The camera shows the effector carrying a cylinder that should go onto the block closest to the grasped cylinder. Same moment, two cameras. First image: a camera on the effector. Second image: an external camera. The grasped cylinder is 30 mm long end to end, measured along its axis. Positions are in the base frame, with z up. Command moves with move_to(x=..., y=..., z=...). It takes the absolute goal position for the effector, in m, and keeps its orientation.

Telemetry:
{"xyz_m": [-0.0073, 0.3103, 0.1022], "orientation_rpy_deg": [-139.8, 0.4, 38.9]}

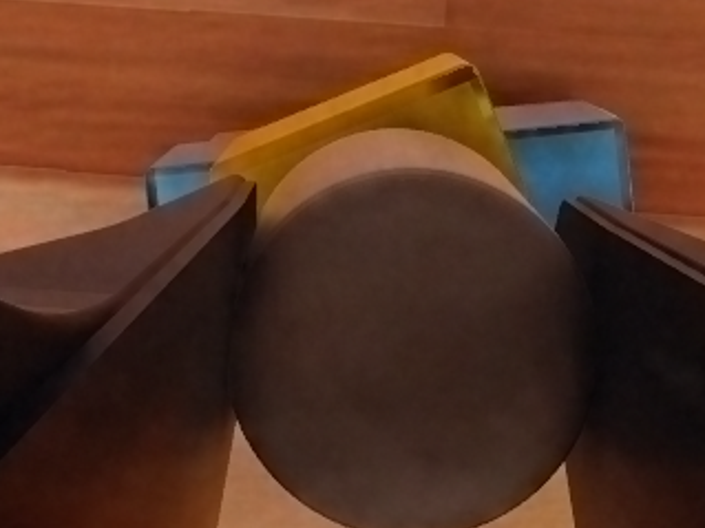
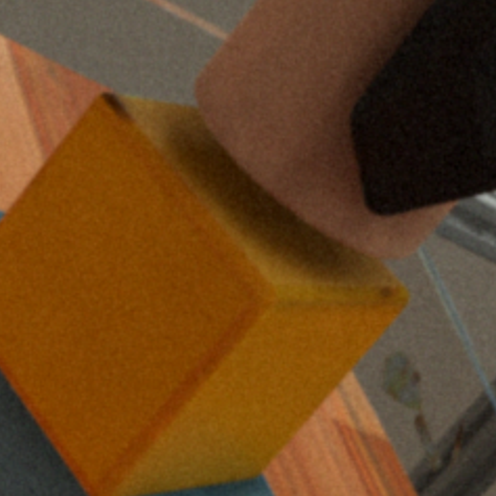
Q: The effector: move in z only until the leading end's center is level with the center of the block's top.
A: move_to(x=-0.0073, y=0.3103, z=0.0975)
